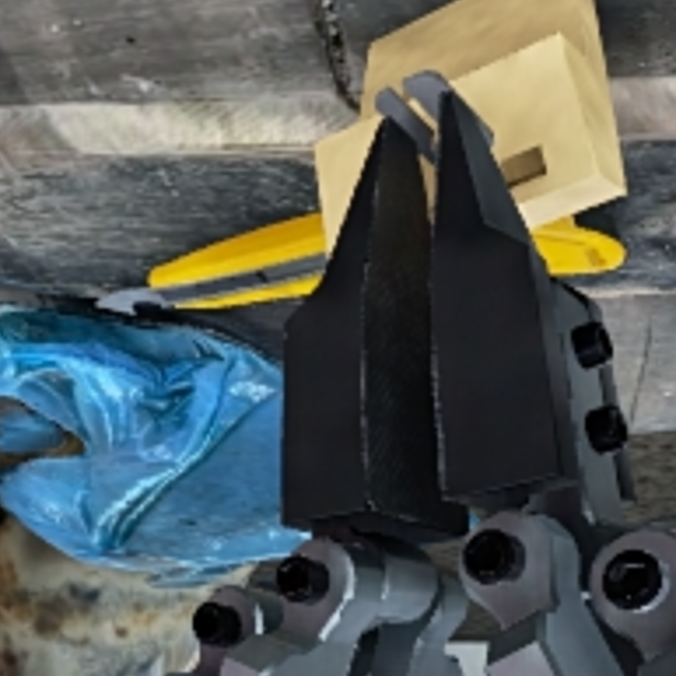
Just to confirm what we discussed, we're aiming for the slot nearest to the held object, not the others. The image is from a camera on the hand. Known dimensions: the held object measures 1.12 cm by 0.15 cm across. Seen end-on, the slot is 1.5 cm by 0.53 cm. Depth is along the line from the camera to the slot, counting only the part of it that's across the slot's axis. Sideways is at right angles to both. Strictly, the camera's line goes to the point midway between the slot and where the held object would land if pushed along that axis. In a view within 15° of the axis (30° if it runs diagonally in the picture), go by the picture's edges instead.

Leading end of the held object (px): (468, 156)
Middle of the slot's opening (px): (503, 175)
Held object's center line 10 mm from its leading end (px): (434, 120)
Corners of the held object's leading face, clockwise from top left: (439, 164), (498, 139), (499, 147), (439, 171)
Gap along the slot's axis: 11.3 mm
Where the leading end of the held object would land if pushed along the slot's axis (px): (501, 173)
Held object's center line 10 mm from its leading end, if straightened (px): (435, 137)
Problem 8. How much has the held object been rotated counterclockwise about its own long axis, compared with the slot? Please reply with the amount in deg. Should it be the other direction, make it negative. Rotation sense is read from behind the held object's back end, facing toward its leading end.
0.6
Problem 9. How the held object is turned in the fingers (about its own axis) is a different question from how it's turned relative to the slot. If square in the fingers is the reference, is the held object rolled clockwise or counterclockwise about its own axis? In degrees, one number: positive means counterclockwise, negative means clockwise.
-0.7
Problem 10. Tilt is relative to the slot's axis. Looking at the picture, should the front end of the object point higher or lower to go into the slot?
higher
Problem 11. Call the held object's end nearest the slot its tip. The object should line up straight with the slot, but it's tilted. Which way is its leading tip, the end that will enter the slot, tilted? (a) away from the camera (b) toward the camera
b
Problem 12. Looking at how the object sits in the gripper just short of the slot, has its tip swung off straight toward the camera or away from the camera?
Its tip has swung 12.8° toward the camera.
